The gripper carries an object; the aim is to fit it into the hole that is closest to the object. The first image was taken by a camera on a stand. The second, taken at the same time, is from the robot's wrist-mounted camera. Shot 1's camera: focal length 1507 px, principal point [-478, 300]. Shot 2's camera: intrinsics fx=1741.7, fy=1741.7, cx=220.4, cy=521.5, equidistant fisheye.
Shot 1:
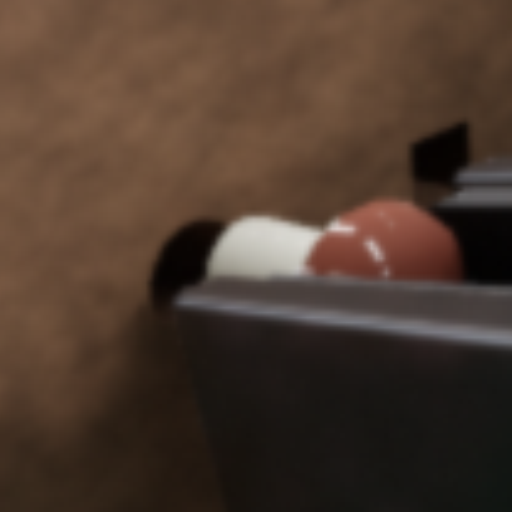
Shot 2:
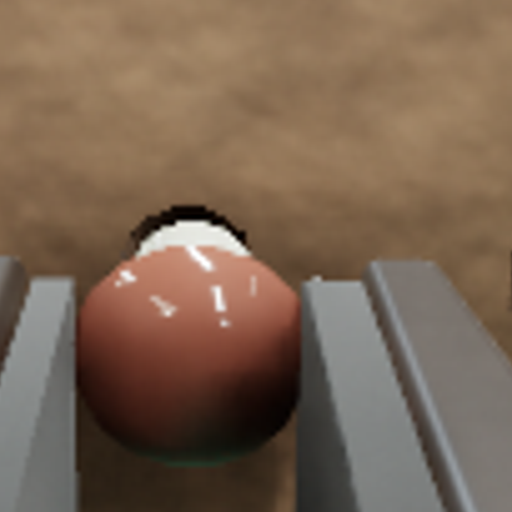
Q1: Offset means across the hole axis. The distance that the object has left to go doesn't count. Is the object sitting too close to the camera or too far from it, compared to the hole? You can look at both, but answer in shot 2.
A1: Too close
